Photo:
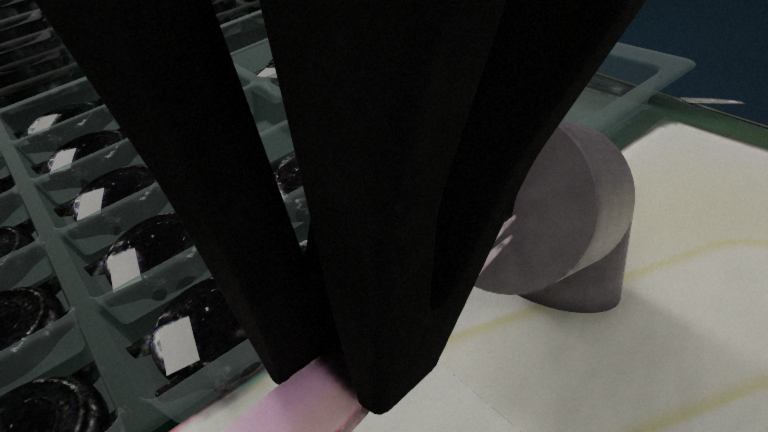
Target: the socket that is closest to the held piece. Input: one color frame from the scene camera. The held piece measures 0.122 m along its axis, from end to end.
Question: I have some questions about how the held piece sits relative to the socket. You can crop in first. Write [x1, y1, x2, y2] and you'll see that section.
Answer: [400, 150, 570, 320]
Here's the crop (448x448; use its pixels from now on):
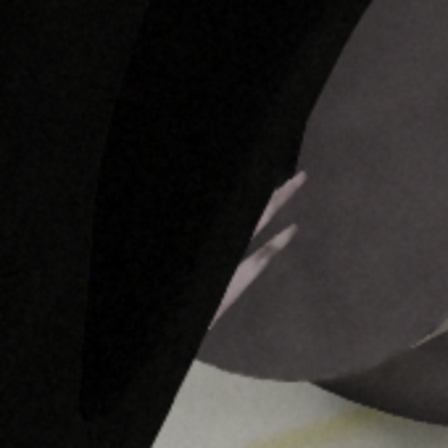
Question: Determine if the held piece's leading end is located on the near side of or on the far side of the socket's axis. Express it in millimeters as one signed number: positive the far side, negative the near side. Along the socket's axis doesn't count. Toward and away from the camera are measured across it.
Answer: -2.4
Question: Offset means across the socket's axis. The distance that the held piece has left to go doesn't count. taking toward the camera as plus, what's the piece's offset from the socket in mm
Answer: +2.4 mm
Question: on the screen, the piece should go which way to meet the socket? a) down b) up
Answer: b
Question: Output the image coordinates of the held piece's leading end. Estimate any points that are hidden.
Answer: (298, 202)
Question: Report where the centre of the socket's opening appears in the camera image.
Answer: (266, 138)
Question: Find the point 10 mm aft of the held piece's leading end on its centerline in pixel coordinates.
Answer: (257, 239)
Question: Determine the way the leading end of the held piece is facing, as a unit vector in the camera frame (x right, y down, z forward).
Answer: [0.52, -0.29, 0.80]
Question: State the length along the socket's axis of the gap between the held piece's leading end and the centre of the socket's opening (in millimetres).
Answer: 0.9 mm
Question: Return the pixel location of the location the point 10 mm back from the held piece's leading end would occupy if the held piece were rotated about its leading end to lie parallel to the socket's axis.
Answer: (253, 212)
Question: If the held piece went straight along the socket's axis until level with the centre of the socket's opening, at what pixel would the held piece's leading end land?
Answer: (301, 201)
